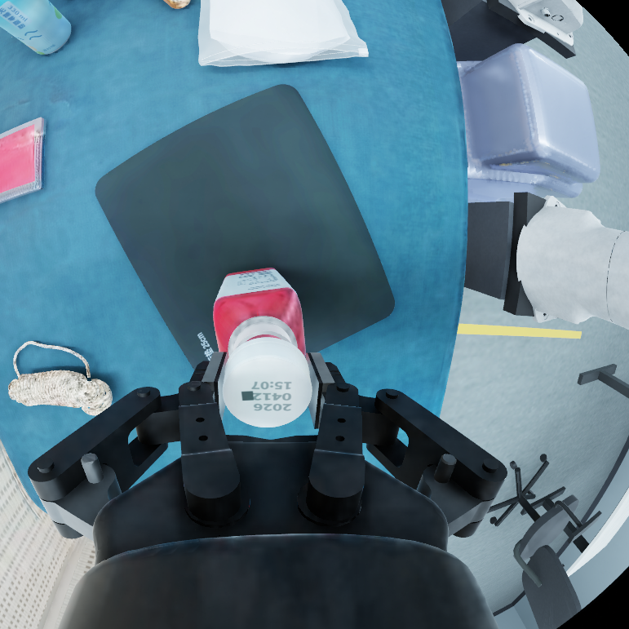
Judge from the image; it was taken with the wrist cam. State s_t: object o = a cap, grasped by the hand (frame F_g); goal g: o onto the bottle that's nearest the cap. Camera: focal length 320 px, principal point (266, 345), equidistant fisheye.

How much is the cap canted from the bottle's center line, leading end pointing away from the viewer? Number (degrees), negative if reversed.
-8

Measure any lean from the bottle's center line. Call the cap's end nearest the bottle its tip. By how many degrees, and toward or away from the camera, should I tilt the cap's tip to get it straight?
8 degrees, away from the camera.

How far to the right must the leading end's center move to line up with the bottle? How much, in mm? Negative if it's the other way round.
0.0

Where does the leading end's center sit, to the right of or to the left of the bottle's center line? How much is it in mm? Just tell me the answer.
0.0 mm

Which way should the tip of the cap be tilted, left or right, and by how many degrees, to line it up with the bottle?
Left, 4 degrees

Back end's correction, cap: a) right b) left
a

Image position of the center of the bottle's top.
(264, 361)

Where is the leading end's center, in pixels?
(266, 374)

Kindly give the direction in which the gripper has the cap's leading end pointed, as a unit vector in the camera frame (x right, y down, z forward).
[-0.01, -0.48, 0.88]

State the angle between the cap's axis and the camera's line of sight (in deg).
34°

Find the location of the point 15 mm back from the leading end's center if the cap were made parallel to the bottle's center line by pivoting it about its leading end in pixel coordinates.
(269, 389)

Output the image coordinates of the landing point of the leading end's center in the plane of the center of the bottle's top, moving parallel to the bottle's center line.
(264, 360)

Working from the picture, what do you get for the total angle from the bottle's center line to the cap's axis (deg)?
9°
